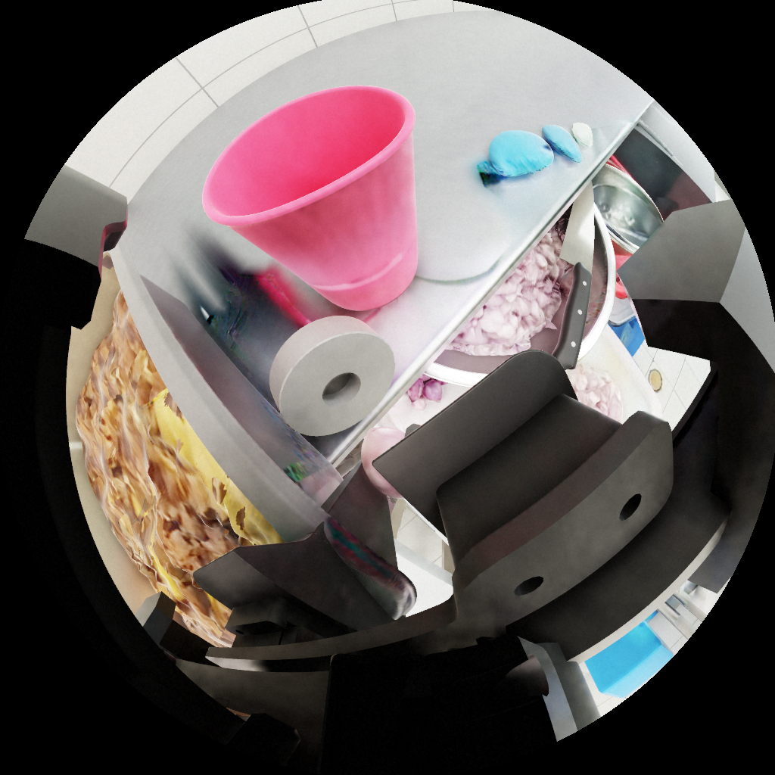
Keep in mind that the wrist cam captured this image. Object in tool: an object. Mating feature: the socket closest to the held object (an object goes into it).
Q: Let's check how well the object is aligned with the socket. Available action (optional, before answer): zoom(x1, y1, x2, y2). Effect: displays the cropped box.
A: zoom(280, 320, 420, 460)
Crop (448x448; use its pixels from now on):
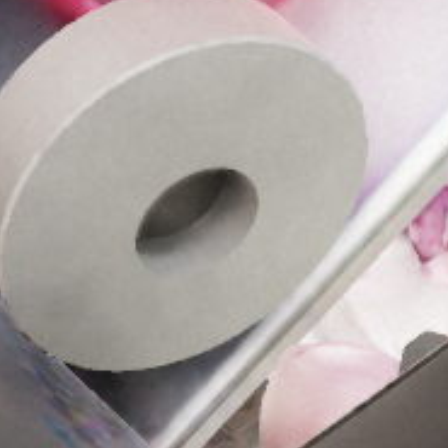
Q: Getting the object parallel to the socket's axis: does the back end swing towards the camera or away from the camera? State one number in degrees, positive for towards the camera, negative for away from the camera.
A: -7
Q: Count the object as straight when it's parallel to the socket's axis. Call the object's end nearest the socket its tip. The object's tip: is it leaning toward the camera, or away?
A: away
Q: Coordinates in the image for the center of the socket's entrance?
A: (198, 224)
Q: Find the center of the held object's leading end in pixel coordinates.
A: (292, 353)
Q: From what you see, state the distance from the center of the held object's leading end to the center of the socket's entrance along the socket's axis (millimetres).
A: 27.8 mm
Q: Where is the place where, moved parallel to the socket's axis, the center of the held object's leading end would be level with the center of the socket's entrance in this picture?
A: (197, 226)
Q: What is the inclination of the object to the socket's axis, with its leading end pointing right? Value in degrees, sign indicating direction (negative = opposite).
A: +2
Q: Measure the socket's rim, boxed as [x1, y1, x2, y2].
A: [135, 168, 258, 277]
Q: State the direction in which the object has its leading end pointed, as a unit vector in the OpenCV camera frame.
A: [-0.50, -0.55, 0.67]
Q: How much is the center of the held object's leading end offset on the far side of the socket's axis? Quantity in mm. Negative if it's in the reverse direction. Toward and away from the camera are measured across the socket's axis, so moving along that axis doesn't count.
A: +0.2
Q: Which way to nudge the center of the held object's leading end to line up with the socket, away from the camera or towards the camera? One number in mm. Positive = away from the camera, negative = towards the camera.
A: -0.2
